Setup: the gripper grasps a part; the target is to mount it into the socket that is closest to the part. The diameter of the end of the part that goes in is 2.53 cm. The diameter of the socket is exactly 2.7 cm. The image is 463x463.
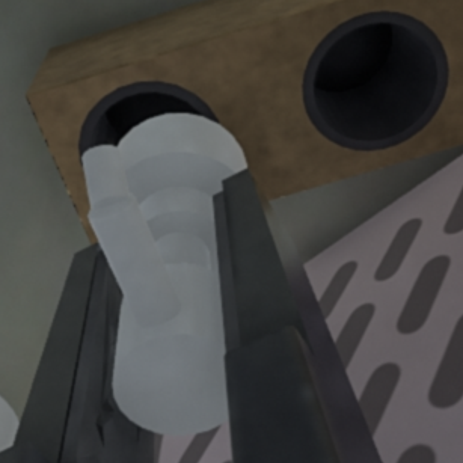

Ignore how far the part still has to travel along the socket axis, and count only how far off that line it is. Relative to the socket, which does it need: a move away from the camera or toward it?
away
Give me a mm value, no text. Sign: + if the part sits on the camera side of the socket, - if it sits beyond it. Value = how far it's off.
6.1
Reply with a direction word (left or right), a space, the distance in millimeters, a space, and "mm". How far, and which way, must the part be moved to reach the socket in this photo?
left 5.2 mm
